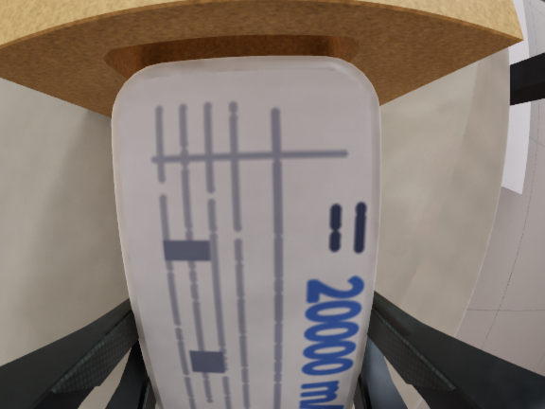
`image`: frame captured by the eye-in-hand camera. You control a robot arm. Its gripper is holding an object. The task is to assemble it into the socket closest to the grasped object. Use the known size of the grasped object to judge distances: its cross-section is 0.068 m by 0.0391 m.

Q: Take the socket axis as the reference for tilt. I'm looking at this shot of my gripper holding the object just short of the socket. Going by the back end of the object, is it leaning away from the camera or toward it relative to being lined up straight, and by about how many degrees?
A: Away from the camera, 3.9°

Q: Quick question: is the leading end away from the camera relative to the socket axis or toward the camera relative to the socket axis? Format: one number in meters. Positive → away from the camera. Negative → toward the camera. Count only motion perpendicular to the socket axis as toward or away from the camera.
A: -0.0035

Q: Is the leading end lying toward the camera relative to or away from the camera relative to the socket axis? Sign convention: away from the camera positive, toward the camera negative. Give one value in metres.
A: -0.0035

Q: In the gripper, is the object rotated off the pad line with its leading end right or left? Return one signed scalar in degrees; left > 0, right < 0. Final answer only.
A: 0.7

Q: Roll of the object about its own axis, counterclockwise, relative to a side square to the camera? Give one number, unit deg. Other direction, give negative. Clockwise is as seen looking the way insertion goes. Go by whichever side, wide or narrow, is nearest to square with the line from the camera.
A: 1.7

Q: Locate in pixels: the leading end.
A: [244, 69]

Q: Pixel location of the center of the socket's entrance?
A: [233, 64]

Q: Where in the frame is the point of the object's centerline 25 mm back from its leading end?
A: [247, 157]

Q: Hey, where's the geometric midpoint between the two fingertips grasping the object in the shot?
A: [252, 302]

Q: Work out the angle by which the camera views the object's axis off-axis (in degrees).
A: 74.8 degrees

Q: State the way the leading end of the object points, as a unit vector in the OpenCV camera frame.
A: [-0.03, -0.99, -0.11]

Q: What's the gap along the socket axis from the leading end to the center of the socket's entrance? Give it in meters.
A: 0.0028 m

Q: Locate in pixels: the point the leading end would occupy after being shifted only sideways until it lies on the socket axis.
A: [233, 73]

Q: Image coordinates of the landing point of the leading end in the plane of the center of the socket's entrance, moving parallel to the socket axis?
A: [243, 60]
